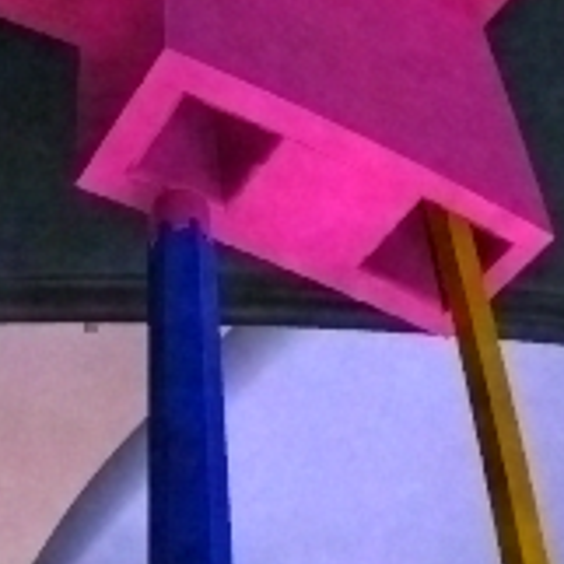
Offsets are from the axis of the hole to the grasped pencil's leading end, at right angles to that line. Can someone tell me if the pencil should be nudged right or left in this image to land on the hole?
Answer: It should be nudged right.
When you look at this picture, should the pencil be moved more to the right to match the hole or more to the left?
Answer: right
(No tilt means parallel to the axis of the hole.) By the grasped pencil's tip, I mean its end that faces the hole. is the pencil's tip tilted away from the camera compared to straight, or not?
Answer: yes
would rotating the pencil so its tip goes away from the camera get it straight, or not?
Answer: no
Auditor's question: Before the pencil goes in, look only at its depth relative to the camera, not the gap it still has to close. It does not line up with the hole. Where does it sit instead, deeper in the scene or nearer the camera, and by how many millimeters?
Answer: Deeper in the scene, 7 mm
